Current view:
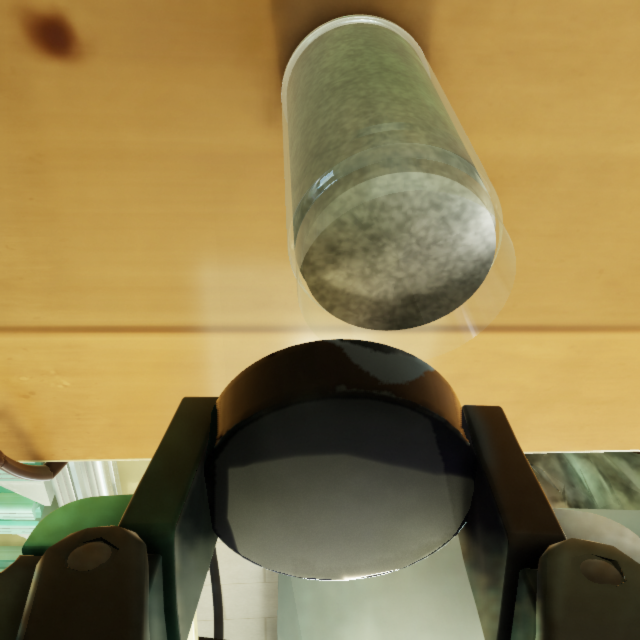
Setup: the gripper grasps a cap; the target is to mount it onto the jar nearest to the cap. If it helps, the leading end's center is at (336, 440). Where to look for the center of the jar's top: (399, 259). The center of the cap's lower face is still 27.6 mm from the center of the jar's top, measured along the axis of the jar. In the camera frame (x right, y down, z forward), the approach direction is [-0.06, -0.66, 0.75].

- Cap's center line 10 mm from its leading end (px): (339, 485)
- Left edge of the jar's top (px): (303, 276)
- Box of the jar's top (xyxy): [301, 170, 496, 331]
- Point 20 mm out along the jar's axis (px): (417, 330)
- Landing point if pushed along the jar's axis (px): (325, 333)
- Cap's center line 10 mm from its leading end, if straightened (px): (341, 490)
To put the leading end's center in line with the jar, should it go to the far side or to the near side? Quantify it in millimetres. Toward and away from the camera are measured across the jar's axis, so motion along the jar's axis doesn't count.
15.7 mm to the near side
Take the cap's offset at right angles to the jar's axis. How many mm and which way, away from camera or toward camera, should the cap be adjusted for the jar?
15.7 mm toward the camera.
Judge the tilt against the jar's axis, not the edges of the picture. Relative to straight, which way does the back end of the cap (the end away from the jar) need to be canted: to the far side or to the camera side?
Far side
